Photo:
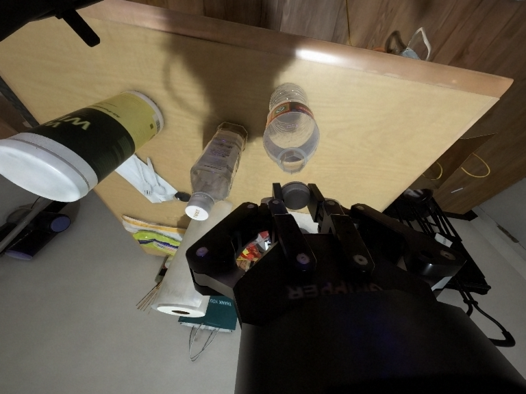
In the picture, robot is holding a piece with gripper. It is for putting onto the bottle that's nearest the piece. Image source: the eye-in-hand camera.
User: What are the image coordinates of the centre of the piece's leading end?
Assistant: [294, 193]
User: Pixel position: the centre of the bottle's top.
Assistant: [292, 165]
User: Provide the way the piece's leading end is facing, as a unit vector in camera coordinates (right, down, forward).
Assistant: [0.02, -0.58, 0.81]
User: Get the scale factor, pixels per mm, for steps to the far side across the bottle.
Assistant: 0.8
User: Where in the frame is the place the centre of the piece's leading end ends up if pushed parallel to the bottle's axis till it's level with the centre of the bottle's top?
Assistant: [293, 177]
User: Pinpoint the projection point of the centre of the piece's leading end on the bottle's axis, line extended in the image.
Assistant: [293, 180]
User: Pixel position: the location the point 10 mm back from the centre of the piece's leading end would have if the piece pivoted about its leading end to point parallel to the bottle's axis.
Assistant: [294, 200]
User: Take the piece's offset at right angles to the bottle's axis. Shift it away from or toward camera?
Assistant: Toward
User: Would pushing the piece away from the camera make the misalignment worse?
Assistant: Yes
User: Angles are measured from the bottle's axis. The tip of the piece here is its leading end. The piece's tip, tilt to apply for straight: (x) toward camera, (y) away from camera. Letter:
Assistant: x
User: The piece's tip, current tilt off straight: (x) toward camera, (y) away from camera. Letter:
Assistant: y
